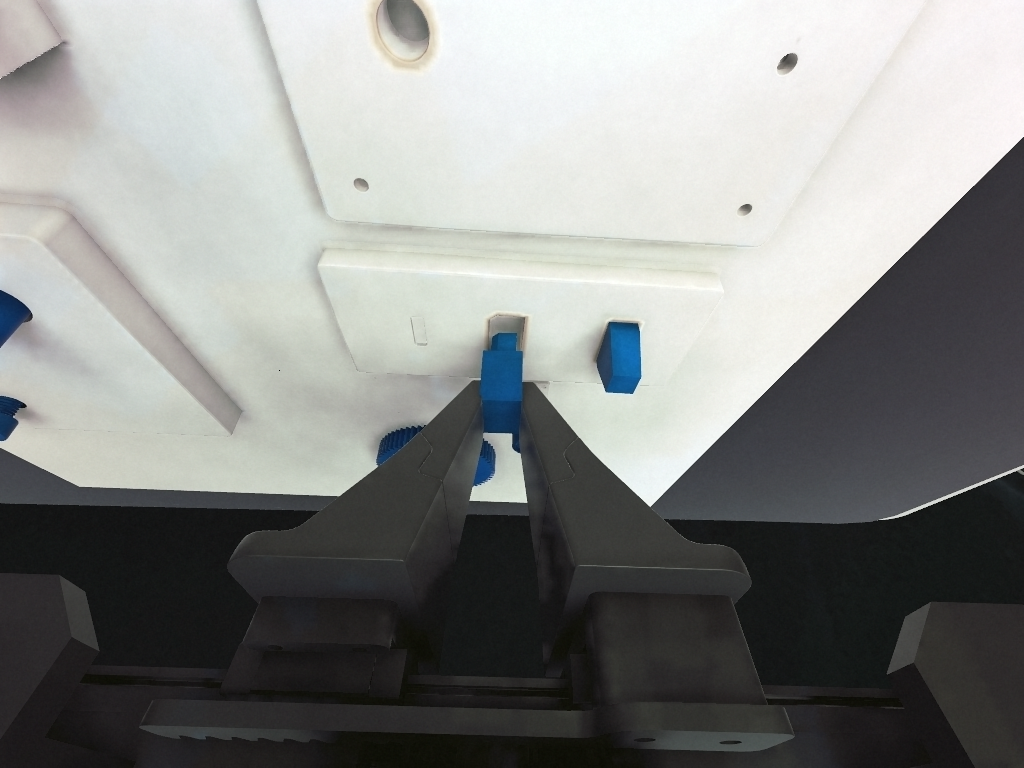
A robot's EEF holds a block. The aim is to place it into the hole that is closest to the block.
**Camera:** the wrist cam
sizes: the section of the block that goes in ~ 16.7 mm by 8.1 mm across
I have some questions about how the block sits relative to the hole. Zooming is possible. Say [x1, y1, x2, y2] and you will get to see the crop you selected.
[430, 260, 620, 450]
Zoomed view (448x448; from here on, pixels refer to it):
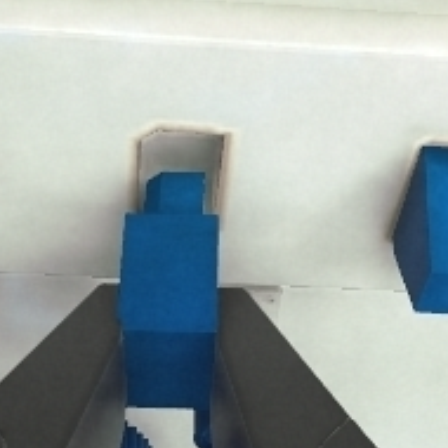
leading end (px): (176, 209)
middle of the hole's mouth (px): (178, 182)
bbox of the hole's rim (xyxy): [136, 131, 223, 227]
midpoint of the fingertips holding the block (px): (181, 304)
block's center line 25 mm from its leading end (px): (168, 366)
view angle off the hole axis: 49°
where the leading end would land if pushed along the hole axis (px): (176, 195)
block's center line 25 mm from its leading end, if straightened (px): (171, 362)

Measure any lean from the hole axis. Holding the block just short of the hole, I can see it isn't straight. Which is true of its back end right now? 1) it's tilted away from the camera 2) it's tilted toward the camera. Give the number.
1

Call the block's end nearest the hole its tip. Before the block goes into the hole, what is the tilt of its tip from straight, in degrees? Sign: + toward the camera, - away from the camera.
+2°

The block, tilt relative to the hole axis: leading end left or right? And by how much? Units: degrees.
right, 1°

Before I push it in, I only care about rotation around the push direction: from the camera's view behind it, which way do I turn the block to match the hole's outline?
Clockwise

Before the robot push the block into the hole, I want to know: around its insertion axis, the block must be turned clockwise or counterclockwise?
Clockwise

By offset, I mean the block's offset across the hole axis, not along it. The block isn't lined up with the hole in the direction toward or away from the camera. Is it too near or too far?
Too far

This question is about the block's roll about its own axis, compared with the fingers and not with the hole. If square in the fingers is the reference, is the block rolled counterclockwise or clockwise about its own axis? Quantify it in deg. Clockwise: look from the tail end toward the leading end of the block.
counterclockwise, 1°
